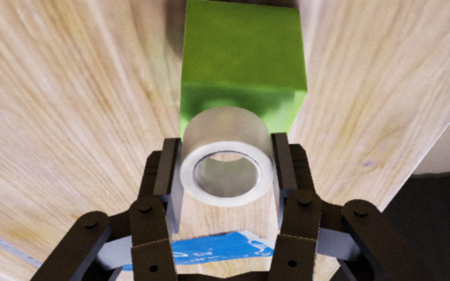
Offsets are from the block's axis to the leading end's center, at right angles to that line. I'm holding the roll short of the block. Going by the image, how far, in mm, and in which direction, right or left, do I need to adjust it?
5.1 mm, right
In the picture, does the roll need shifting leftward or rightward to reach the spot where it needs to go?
It needs shifting rightward.
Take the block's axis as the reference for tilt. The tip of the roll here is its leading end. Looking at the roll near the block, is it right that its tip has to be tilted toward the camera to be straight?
Yes
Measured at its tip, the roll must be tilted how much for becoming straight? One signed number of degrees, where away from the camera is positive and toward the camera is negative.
-20°
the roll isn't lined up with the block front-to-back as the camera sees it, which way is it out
forward, toward the camera
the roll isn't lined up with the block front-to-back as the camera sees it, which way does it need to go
back, away from the camera
